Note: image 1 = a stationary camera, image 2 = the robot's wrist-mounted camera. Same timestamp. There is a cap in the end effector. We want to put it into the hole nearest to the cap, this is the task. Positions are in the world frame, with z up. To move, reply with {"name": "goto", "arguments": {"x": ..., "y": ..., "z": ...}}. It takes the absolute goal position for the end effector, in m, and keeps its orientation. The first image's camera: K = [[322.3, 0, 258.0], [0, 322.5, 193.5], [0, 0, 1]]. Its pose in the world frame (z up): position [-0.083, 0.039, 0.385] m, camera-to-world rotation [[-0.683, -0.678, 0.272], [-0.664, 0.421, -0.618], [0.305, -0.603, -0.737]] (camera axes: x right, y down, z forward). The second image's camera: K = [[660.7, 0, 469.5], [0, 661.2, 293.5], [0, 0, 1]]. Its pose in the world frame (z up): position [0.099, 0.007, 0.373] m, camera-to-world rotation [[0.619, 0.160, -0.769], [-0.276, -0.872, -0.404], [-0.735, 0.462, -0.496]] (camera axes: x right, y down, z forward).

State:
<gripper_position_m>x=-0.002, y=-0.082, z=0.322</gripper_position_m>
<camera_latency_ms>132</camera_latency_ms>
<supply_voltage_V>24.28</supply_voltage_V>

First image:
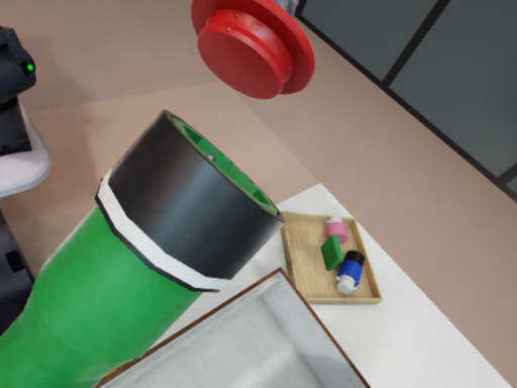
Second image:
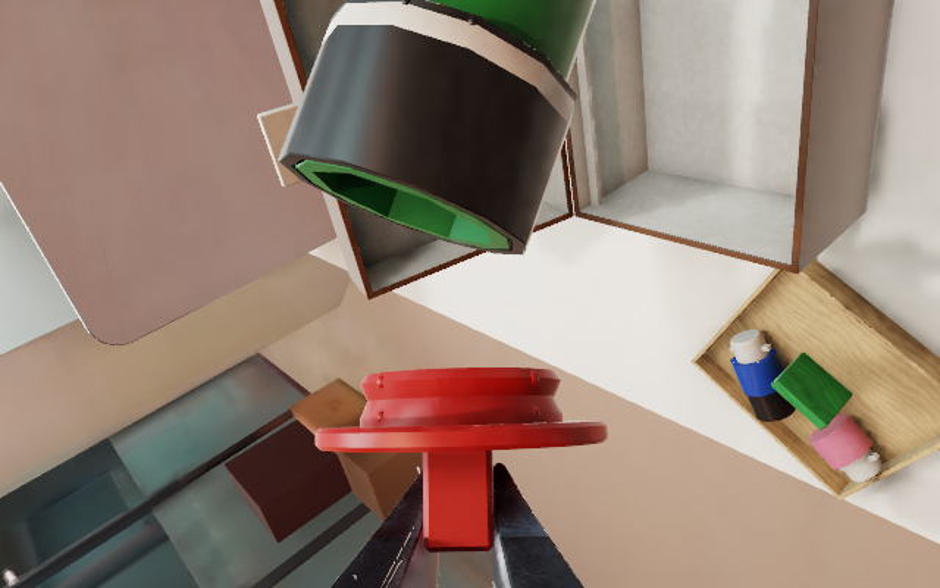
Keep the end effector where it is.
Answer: {"name": "goto", "arguments": {"x": -0.002, "y": -0.082, "z": 0.322}}
